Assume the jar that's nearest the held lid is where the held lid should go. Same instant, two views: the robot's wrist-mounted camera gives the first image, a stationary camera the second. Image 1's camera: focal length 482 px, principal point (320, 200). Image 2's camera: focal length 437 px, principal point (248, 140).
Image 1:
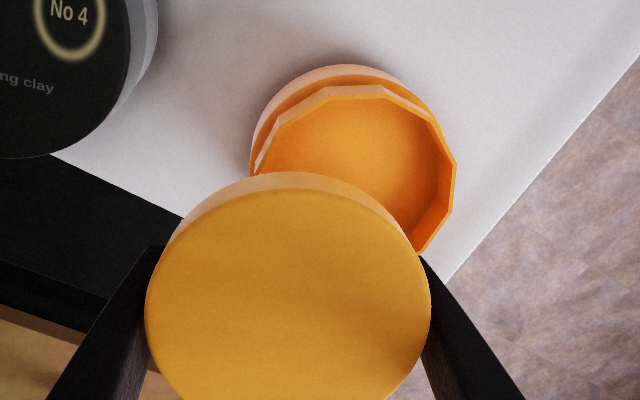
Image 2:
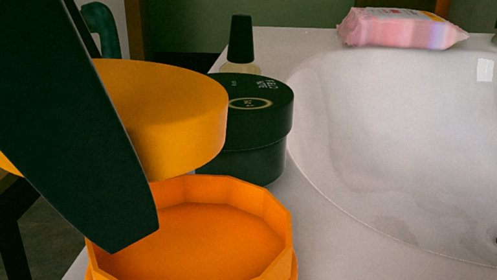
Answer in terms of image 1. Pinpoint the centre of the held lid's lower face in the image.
(289, 293)

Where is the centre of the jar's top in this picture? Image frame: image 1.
(356, 194)

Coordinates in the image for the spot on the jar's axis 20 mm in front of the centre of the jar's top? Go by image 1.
(366, 223)

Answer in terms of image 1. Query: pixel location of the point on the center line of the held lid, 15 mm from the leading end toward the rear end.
(291, 323)

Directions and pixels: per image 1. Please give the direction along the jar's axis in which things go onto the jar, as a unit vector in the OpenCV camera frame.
[-0.08, -0.43, 0.90]

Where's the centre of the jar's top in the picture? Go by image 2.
(192, 223)

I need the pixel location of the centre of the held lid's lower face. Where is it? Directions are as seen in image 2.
(112, 133)

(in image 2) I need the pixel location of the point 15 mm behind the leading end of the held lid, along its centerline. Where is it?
(111, 89)

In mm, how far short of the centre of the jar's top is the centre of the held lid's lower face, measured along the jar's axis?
26 mm

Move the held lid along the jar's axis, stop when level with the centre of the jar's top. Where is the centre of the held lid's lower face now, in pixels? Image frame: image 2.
(121, 201)

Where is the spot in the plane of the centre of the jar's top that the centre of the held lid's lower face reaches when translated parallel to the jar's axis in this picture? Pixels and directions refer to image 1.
(288, 246)

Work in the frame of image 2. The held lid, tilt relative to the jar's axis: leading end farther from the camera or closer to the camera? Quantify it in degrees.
Closer, 1.0 degrees

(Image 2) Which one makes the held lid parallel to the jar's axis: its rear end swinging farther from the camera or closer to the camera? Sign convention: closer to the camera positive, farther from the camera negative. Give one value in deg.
+1.0

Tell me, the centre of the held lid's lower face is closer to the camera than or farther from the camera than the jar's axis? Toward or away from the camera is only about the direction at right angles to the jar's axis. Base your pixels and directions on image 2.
Farther

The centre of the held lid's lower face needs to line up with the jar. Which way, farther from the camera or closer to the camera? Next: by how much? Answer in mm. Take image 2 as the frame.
Closer, 18 mm

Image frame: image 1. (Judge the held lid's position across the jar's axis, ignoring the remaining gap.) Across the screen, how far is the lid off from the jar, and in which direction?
25 mm to the left

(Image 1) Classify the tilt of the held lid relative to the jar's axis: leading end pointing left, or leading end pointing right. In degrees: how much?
Left, 1.0 degrees
